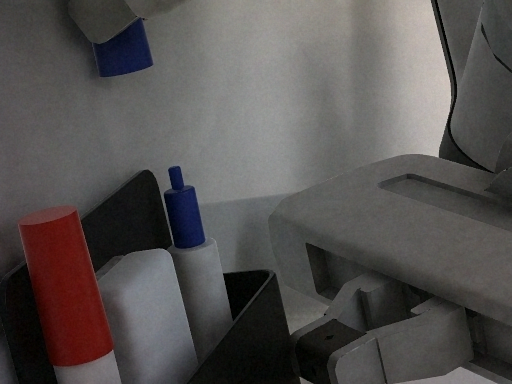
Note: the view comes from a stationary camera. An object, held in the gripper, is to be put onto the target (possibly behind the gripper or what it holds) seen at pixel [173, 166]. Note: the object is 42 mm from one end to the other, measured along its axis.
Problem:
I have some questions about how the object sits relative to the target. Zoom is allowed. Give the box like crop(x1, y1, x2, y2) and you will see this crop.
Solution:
crop(30, 10, 240, 220)
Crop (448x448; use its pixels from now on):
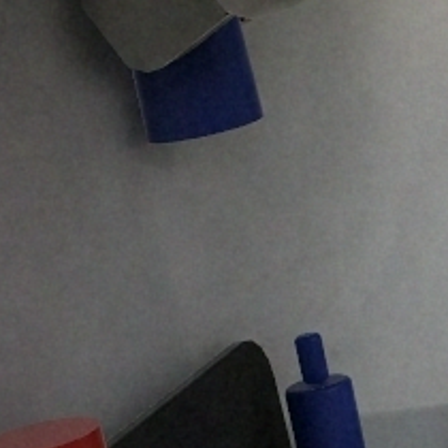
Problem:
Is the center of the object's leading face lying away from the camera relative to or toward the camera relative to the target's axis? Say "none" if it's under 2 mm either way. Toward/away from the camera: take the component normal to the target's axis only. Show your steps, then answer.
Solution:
Bottom at [205, 128], target at [306, 334]
Gap along the axis ≈ 35.5 mm
Pushed straight on, it lands at [257, 341]
Its miss has a component of 4.1 px away from the camera
Scale that way ≈ 1.23 px/mm
Offset = 4.1 / 1.23 = 3.3 mm
Answer: away
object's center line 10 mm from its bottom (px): [191, 66]
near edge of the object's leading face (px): [207, 135]
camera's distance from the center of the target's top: 52.4 cm
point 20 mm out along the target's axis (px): [278, 214]
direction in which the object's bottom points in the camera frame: [0.21, 0.95, 0.22]
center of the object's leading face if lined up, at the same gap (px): [255, 119]
